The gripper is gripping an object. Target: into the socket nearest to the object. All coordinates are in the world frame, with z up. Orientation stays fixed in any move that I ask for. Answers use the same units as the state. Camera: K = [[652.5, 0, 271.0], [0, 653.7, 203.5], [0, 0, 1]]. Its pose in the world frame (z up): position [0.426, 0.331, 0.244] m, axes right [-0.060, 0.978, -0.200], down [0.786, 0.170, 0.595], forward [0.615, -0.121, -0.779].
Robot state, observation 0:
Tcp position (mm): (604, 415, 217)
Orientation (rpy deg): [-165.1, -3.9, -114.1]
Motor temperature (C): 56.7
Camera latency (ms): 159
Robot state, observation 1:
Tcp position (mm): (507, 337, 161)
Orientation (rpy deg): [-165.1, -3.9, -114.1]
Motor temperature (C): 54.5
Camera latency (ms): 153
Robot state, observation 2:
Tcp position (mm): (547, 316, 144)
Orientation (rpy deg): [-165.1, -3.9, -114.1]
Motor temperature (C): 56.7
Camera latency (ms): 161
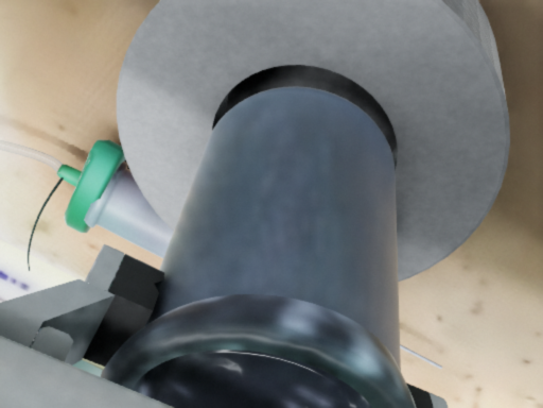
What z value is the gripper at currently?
144

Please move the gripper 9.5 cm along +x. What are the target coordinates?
(642, 316, 144)

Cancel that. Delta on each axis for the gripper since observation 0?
(-57, -99, -73)

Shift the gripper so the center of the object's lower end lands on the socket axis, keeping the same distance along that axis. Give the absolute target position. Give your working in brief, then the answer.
Now at (547, 316, 144)
Move by (-2, 0, 0)
x: 547 - 2 = 545
y: 316 + 0 = 316
z: 144 + 0 = 144
Answer: (545, 316, 144)

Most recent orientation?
[-165.1, -3.9, -114.1]
